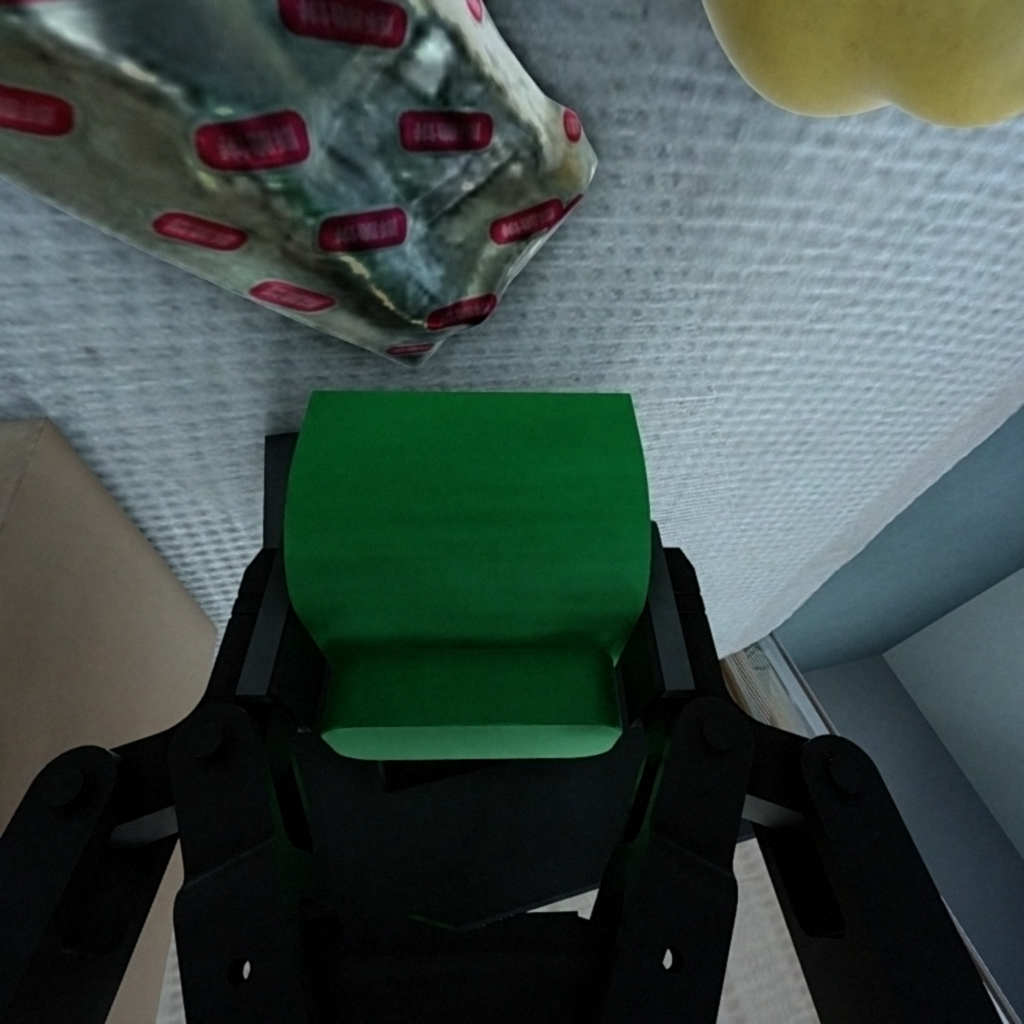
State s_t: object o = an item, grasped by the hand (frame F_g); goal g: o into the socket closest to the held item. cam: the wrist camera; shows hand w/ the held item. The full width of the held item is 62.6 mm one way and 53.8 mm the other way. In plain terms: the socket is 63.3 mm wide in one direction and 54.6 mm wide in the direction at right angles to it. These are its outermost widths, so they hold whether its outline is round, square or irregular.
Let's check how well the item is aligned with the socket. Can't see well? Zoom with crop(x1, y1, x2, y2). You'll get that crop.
crop(280, 420, 800, 940)
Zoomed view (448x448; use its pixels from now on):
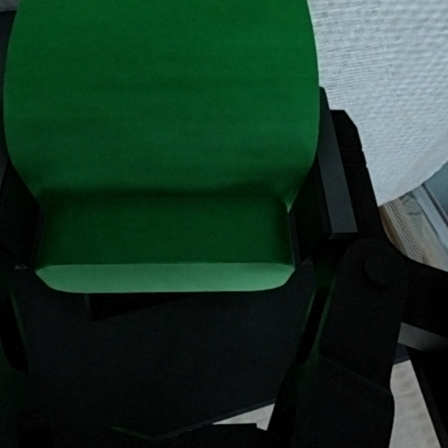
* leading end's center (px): [170, 196]
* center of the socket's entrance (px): [169, 212]
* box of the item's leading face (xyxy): [61, 120, 275, 293]
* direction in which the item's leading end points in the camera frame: [-0.03, 0.59, 0.81]
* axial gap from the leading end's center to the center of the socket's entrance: 21 mm
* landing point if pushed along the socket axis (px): [169, 221]
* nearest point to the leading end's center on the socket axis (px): [170, 186]
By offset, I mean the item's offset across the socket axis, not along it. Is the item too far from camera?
No
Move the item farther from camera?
Yes
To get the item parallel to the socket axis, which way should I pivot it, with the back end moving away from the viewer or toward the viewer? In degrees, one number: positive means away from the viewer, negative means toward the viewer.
1
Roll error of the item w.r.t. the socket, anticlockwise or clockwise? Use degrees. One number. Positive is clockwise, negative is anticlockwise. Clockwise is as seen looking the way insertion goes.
13
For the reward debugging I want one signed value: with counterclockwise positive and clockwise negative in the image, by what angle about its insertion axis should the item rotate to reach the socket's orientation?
13°
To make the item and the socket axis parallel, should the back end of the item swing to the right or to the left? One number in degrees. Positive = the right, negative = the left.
2
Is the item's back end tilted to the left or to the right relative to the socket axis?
left
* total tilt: 2 deg
